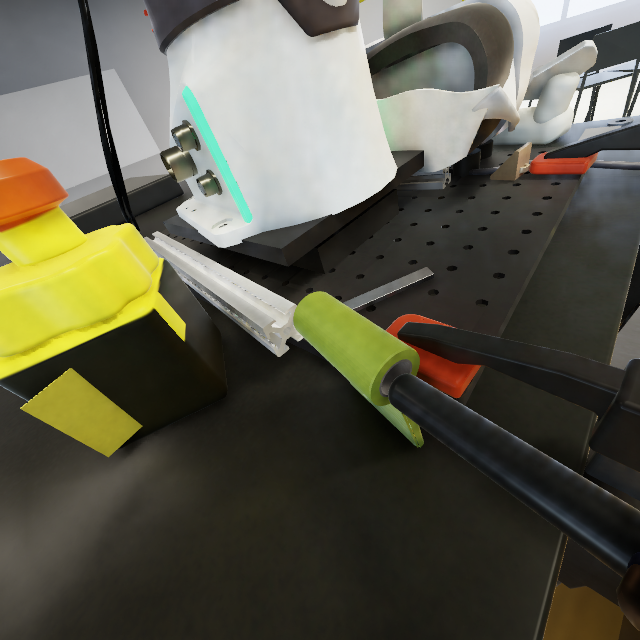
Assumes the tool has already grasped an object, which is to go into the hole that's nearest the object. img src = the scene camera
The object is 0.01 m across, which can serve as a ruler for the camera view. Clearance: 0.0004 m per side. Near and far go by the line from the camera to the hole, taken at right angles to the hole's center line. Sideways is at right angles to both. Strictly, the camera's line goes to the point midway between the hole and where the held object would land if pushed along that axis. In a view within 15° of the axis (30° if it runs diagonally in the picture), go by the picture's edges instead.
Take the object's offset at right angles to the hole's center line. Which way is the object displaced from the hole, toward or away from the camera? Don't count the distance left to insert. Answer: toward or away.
away

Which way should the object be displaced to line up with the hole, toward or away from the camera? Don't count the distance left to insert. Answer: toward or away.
toward

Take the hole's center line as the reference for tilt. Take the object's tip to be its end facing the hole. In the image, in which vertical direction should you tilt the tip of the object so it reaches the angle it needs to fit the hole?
Up

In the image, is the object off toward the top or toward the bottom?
Bottom

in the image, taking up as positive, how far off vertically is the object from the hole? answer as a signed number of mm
-1.6 mm
